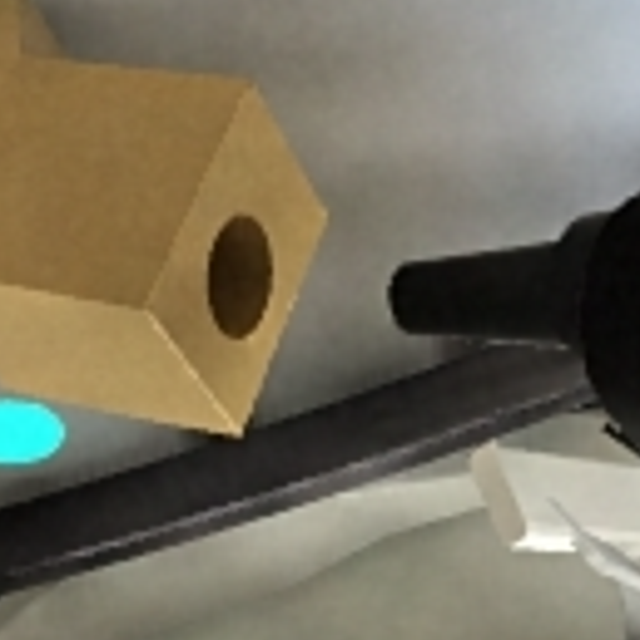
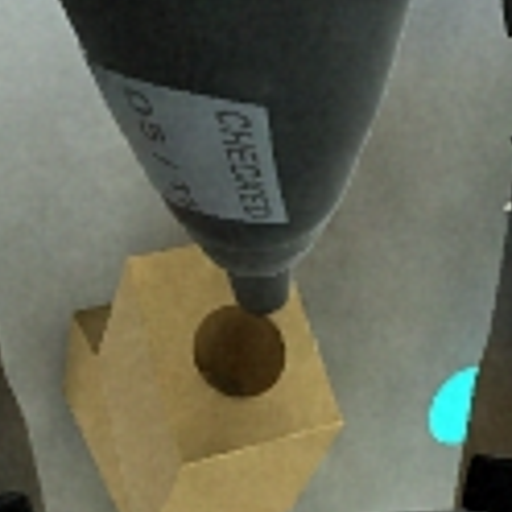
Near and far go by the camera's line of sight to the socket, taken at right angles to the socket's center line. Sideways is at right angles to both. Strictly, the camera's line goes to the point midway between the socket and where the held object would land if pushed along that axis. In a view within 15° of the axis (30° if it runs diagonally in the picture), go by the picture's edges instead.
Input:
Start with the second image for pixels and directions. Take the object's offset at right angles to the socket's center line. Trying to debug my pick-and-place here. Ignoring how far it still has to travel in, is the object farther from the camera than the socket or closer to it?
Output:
Closer
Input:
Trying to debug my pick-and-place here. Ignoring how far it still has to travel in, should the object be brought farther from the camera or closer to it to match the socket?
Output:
Farther
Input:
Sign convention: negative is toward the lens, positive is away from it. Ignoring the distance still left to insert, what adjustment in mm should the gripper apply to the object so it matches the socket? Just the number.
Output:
4
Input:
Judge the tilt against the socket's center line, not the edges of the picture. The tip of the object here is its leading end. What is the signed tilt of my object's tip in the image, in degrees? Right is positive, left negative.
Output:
10.0°
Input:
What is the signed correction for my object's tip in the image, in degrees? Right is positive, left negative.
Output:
-10.0°
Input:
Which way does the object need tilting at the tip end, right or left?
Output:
Left
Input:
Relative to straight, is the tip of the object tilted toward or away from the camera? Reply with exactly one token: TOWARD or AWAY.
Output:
AWAY
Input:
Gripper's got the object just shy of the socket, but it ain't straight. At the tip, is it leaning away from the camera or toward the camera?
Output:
Away
